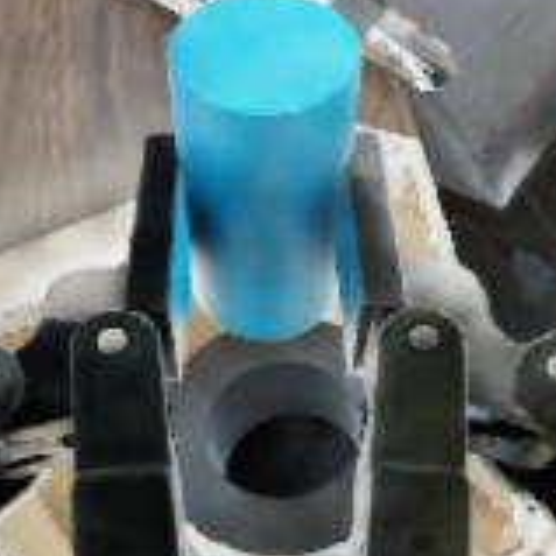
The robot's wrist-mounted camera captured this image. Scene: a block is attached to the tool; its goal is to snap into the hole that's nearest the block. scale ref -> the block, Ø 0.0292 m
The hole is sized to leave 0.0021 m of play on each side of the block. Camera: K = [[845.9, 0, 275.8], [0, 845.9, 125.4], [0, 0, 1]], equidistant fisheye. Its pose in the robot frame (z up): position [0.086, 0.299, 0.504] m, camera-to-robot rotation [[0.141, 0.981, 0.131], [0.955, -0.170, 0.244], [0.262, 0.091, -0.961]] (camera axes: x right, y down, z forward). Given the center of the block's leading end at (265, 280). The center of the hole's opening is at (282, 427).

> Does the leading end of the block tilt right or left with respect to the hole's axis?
left
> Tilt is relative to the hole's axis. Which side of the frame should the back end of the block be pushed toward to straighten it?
Left
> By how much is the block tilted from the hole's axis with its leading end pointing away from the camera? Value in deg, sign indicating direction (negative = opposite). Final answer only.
2
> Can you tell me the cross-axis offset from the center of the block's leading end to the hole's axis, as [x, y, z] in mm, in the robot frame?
[10.5, -5.2, 13.9]
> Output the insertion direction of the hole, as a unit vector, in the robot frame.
[0.82, 0.15, -0.56]
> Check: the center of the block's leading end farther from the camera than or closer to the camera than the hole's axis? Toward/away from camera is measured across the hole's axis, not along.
farther
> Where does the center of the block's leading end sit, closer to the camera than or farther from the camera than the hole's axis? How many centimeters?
farther, 1.79 cm
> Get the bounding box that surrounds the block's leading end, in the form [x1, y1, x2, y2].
[193, 224, 338, 342]
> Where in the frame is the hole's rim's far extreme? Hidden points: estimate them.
(268, 363)
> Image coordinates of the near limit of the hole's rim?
(297, 496)
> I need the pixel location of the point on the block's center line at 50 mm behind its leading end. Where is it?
(264, 93)
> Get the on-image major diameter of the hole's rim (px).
155 px
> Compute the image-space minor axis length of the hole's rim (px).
135 px
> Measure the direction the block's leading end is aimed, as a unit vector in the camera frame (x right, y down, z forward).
[0.00, 0.72, 0.69]
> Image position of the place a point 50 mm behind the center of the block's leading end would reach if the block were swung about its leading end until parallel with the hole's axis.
(228, 92)
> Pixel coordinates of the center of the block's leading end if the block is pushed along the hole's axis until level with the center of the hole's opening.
(281, 356)
